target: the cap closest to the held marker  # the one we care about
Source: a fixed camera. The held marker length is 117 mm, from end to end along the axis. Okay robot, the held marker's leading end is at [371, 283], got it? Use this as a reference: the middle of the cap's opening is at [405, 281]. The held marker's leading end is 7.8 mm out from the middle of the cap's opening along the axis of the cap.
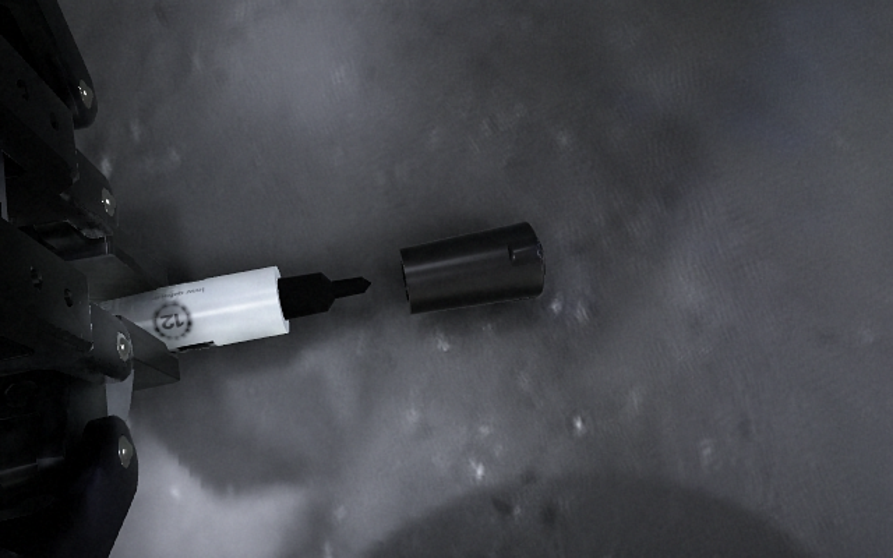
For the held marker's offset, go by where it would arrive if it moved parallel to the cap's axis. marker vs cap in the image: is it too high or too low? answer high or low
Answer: high
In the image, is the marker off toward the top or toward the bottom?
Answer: Top
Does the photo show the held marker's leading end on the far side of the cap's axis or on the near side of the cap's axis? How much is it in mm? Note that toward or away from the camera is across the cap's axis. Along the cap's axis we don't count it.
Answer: Can't tell exactly from this view: probably between 14.0 mm to the near side and 15.0 mm to the far side. I'd look again from closer, or from another side.
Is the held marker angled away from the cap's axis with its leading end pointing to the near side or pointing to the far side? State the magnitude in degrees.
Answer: 1 degree to the far side
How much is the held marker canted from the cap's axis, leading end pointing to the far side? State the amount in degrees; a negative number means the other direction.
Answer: 1
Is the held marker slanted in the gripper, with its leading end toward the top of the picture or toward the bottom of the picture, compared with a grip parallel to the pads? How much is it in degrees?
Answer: 1 degree down
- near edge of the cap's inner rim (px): [406, 281]
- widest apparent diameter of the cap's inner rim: 44 px
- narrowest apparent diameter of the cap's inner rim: 2 px
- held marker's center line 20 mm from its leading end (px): [286, 298]
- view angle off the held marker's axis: 89 degrees
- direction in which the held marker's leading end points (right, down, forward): [0.98, -0.18, 0.11]
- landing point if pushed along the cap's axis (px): [404, 277]
